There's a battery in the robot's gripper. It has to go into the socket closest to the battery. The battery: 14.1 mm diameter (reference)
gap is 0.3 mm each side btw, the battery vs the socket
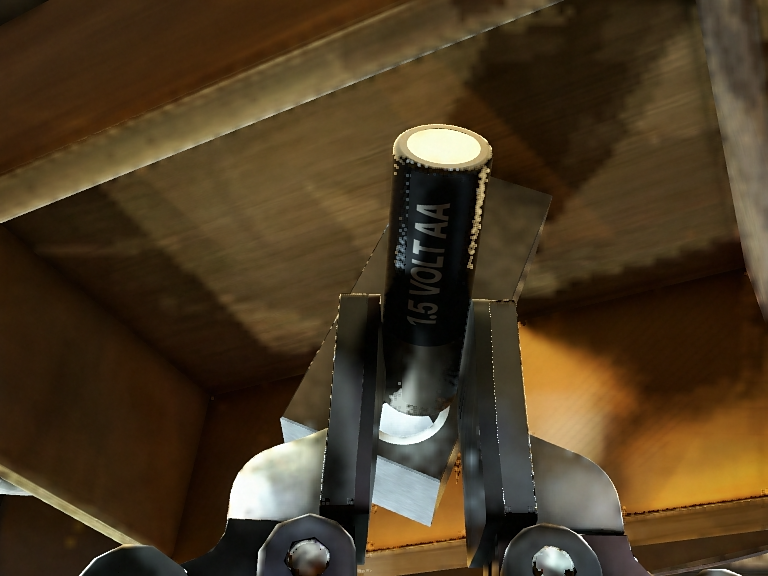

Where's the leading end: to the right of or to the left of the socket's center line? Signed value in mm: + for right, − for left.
2.6
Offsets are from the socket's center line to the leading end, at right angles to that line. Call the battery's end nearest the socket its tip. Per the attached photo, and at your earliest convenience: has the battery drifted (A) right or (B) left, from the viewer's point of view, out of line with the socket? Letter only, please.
A
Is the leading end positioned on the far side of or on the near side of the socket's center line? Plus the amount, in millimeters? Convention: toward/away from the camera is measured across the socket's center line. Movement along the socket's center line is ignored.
near side, 0.4 mm
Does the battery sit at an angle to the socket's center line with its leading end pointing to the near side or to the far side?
near side
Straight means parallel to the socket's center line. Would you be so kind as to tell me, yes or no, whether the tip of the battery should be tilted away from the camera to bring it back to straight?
Yes
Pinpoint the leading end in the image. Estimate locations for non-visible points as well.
[416, 393]
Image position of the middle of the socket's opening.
[401, 400]
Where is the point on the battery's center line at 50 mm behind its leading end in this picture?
[443, 148]
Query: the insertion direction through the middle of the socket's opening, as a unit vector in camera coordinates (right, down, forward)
[-0.03, 0.59, 0.81]
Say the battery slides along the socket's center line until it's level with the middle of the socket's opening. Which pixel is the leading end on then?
[415, 403]
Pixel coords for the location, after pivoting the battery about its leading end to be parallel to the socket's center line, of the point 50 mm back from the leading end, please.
[440, 207]
